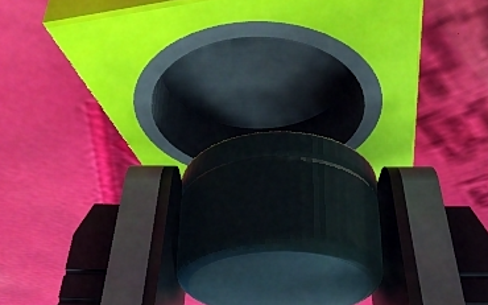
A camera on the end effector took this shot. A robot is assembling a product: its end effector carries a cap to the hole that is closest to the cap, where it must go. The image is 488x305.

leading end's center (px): [278, 187]
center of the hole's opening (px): [257, 115]
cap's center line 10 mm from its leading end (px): [278, 242]
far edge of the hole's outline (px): [259, 172]
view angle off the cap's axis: 59.0 degrees
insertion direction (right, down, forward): [0.01, -0.86, 0.50]
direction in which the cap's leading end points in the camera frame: [0.02, -0.86, 0.50]
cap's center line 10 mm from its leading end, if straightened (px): [279, 242]
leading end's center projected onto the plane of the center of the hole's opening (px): [277, 130]
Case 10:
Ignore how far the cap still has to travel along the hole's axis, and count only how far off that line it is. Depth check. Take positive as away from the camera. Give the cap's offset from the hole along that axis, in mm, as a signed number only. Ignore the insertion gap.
+4.4
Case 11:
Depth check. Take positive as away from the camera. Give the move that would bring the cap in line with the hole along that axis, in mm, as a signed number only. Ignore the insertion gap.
-4.4
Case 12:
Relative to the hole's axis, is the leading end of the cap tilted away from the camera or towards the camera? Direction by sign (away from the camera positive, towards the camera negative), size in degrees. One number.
0.2
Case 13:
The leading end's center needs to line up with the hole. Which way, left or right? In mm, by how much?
3.3 mm left
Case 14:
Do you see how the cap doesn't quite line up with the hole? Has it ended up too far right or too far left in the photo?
It's ended up too far right.
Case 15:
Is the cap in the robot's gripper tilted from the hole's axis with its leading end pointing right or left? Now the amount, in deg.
0.7 degrees right
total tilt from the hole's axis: 0.7 degrees
